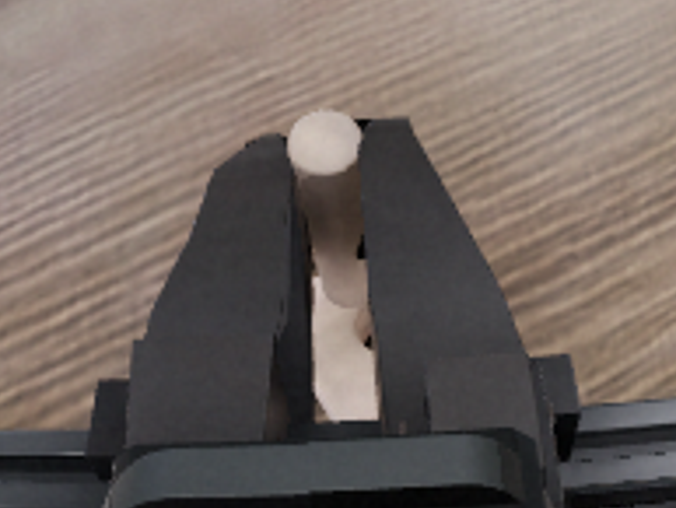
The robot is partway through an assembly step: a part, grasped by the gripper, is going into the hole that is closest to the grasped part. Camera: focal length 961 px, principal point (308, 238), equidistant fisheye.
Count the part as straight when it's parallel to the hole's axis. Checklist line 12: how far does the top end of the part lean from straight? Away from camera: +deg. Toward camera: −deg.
-2.1°

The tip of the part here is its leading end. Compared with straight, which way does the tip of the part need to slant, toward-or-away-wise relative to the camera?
Toward the camera

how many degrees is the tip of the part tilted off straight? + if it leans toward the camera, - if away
-2.1°

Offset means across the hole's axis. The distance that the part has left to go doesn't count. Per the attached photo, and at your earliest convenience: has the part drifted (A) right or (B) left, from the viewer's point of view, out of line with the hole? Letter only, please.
B

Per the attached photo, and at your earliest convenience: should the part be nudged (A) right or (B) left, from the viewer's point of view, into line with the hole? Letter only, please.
A

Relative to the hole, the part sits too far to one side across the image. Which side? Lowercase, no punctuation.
left

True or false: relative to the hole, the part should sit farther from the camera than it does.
False

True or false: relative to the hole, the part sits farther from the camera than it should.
True

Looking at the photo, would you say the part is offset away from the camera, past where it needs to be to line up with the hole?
Yes
